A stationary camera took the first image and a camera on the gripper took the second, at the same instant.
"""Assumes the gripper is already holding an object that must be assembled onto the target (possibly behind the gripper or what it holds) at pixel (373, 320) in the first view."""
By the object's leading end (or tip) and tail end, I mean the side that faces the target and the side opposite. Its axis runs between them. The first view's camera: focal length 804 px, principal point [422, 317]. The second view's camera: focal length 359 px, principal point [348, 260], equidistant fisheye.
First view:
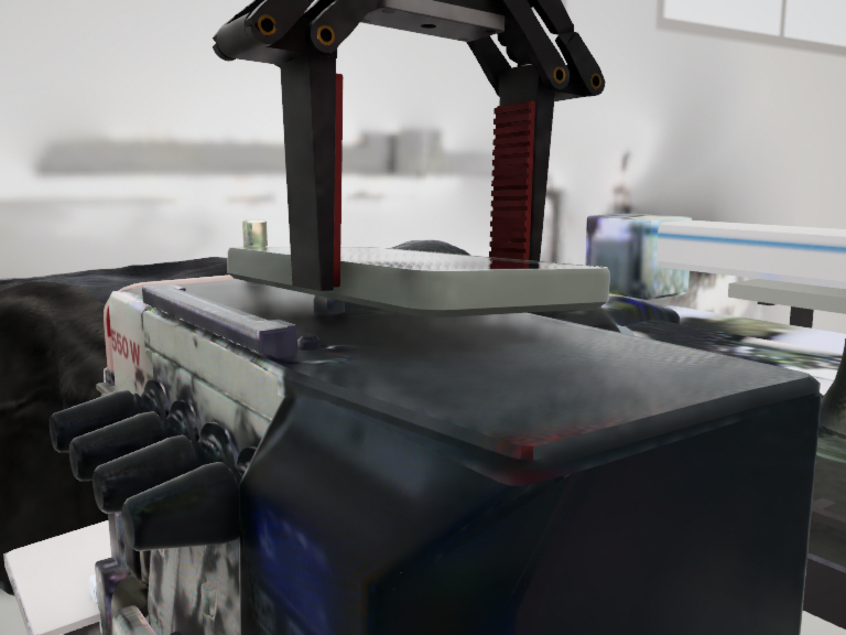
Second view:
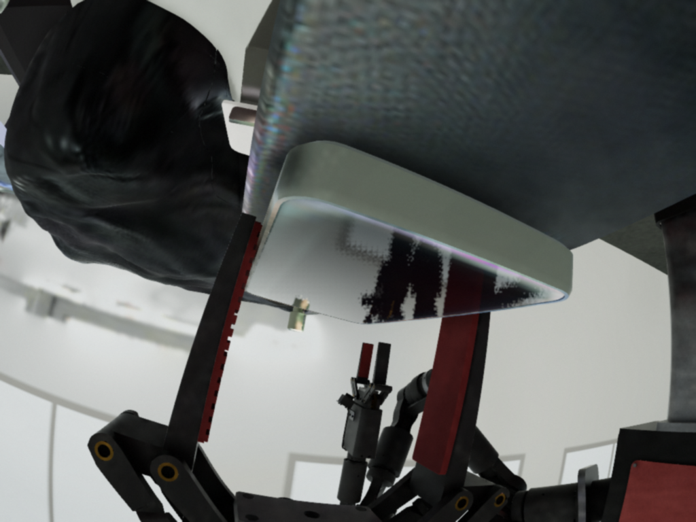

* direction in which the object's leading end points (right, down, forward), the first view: [-0.03, 0.99, 0.12]
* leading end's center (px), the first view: [392, 290]

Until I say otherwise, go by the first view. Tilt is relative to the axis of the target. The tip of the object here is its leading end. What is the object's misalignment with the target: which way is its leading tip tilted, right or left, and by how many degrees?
Left, 2 degrees

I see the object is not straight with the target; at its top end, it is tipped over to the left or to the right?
It is tipped to the right.
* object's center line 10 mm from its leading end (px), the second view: [348, 287]
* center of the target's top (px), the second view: [385, 245]

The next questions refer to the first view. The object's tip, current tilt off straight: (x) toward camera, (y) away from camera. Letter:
x

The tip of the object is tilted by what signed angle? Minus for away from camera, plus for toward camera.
+4°
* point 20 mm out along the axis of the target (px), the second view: [379, 291]
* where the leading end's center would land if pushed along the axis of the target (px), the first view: [393, 316]

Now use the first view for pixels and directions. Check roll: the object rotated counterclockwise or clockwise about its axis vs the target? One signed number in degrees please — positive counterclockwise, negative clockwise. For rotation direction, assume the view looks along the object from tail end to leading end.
-1

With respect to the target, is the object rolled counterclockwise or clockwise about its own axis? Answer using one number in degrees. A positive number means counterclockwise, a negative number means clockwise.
-1
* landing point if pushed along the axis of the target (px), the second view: [356, 241]
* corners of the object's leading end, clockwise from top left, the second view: [304, 124], [581, 250], [367, 304], [249, 270]
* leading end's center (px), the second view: [353, 264]

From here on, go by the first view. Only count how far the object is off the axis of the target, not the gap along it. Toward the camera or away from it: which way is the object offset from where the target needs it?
Away

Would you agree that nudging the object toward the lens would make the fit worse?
No
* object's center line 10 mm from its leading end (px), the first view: [393, 265]

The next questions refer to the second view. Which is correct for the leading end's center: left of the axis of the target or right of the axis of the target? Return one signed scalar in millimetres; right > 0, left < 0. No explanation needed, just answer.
-12.1

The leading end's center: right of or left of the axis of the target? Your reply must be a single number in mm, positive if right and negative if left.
-12.1
